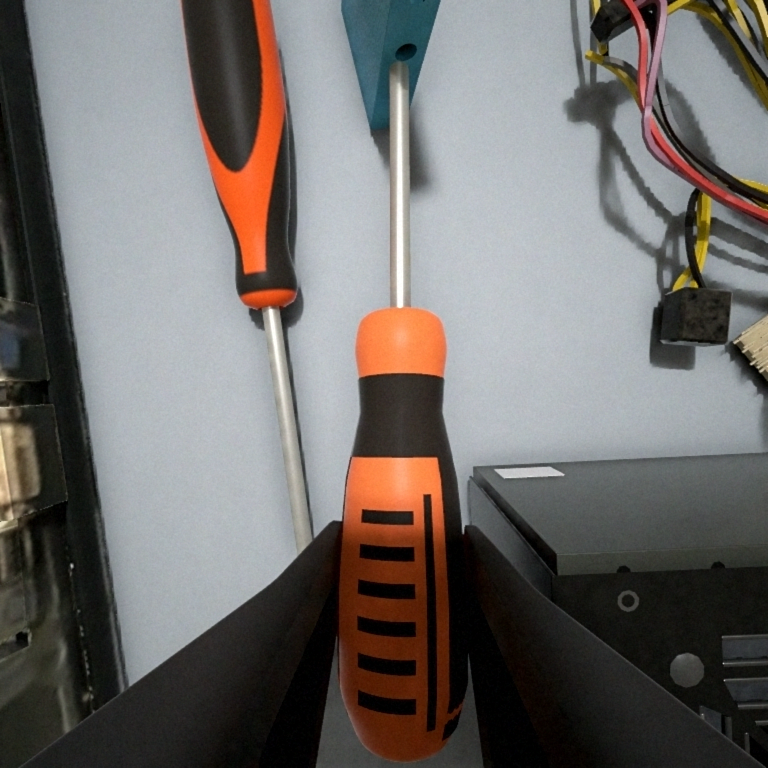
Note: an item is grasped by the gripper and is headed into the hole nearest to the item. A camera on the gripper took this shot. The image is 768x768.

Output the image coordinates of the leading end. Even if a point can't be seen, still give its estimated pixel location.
(399, 68)
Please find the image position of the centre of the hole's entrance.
(405, 52)
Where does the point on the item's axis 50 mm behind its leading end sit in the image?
(400, 227)
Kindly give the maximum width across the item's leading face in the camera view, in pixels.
19 px
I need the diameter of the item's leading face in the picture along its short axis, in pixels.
16 px
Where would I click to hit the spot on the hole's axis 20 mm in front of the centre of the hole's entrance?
(422, 119)
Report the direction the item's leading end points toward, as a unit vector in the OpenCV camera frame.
[0.00, -0.99, 0.15]
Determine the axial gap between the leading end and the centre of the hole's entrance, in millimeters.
2.9 mm
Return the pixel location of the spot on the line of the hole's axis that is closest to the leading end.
(408, 62)
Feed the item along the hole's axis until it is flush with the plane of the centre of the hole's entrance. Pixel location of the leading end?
(396, 59)
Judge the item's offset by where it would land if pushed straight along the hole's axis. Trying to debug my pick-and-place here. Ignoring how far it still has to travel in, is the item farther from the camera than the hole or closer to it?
Farther
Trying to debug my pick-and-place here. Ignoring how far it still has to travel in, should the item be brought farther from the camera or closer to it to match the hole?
Closer
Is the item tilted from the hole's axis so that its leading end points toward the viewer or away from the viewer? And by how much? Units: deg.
away, 11 deg
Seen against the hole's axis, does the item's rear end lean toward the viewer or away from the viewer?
toward
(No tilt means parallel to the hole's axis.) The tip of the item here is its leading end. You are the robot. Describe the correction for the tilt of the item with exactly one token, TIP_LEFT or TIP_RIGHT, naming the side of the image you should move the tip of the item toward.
TIP_LEFT
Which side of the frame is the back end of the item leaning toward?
Left
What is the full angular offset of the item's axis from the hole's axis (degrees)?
16 deg
